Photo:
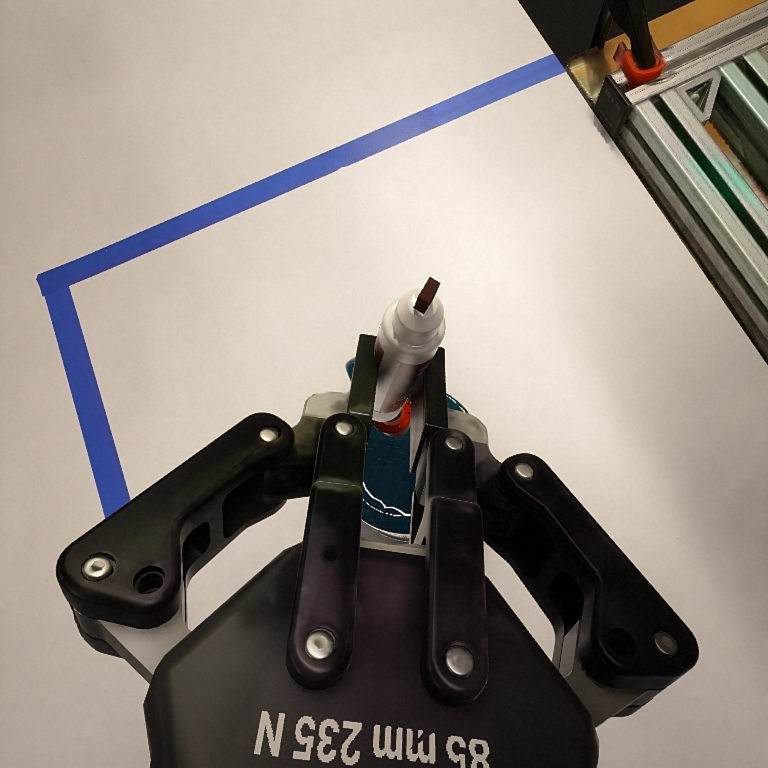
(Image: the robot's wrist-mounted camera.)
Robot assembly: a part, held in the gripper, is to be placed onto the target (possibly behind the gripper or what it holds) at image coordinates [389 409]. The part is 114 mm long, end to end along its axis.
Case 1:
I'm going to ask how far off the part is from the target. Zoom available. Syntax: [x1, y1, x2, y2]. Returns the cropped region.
[320, 340, 420, 440]
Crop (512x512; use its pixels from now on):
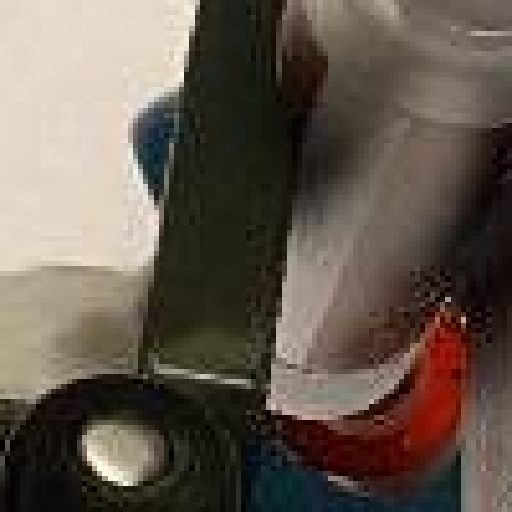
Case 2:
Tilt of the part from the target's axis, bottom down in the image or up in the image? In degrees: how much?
Up, 1 degree
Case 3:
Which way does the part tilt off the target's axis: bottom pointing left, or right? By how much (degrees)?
Left, 12 degrees
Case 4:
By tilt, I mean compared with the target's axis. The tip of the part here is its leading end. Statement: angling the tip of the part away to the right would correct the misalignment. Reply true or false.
true
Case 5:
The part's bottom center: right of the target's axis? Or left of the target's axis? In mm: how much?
Left, 3 mm
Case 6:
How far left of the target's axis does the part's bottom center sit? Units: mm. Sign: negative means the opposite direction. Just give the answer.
3
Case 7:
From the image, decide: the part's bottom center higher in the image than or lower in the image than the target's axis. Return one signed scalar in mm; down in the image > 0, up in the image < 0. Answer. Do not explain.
-3
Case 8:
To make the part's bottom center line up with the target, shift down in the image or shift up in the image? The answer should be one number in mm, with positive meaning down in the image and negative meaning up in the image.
3
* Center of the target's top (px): (357, 353)
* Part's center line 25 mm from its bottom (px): (347, 233)
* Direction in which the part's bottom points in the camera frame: [-0.10, 0.25, 0.96]
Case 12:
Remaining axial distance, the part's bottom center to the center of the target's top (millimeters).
Unclear when looking along the axis: about 0 to 19 mm. A look from the side would help.
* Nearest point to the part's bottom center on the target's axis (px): (354, 347)
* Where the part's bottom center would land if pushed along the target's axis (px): (317, 316)
